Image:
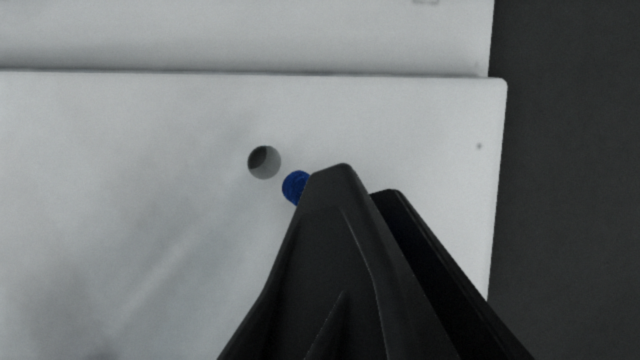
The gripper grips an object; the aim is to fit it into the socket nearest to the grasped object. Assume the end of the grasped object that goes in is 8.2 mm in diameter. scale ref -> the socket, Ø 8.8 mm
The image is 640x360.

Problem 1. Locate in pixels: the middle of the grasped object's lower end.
[296, 185]
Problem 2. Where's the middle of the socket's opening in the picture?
[264, 162]
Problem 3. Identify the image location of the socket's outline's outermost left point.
[247, 163]
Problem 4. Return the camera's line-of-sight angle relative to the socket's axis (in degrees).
19°
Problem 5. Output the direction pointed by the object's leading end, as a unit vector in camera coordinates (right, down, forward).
[-0.46, -0.28, 0.85]
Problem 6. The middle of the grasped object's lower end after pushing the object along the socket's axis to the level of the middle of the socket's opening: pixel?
[278, 173]
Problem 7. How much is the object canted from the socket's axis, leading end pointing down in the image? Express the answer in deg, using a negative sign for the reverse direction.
-5
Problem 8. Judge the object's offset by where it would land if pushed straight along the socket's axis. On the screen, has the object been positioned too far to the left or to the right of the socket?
It has been positioned too far to the right.
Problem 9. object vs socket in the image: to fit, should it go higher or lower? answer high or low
high
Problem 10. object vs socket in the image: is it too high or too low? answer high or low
low
